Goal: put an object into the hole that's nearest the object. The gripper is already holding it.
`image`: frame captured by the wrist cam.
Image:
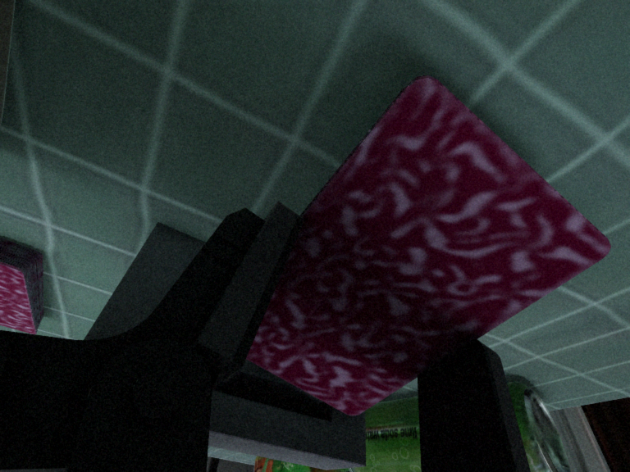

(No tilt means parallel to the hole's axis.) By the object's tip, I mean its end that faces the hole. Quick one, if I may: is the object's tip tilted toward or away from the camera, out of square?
Toward
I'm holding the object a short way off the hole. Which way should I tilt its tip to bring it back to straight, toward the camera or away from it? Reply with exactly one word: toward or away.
away
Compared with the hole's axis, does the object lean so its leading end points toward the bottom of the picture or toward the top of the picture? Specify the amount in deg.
Down, 8°
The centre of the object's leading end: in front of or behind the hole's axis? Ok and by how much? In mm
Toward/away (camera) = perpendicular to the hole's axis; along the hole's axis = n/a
In front, 0.1 mm
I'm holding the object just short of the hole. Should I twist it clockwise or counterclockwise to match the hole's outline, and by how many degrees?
Counterclockwise, 10 degrees.
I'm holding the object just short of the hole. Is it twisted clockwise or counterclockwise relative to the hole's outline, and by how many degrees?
Clockwise, 10 degrees.
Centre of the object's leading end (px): (281, 377)
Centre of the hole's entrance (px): (259, 389)
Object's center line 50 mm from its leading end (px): (389, 283)
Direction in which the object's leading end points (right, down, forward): [-0.59, 0.67, 0.45]
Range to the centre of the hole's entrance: 12.7 cm
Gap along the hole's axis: 18.1 mm
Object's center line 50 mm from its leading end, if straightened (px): (384, 320)
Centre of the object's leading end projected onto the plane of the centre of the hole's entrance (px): (258, 390)
